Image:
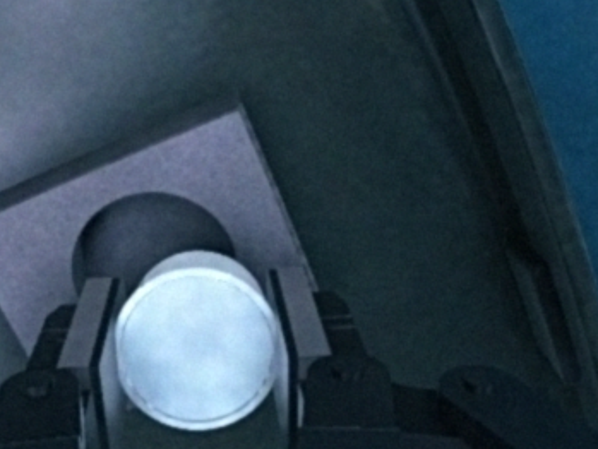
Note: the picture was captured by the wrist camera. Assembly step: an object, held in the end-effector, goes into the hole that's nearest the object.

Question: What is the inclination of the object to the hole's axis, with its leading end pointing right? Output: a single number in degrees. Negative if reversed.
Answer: 2

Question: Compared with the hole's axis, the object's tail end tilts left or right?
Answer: left

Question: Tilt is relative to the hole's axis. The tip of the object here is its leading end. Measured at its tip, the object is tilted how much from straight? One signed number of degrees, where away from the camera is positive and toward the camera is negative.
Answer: +12°

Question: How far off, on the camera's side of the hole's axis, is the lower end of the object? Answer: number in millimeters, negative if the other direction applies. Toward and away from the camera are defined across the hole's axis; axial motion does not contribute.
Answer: -6.9

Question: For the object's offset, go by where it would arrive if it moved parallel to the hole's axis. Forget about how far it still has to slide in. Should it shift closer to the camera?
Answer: Yes
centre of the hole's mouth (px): (154, 271)
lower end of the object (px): (199, 317)
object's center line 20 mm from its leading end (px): (197, 345)
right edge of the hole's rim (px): (237, 277)
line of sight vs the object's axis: 15°
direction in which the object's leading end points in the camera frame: [0.05, -0.20, 0.98]
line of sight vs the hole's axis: 24°
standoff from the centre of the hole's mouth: 5.5 mm
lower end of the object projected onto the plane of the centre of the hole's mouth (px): (199, 305)
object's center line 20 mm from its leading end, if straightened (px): (198, 366)
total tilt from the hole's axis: 12°
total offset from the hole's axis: 12.0 mm
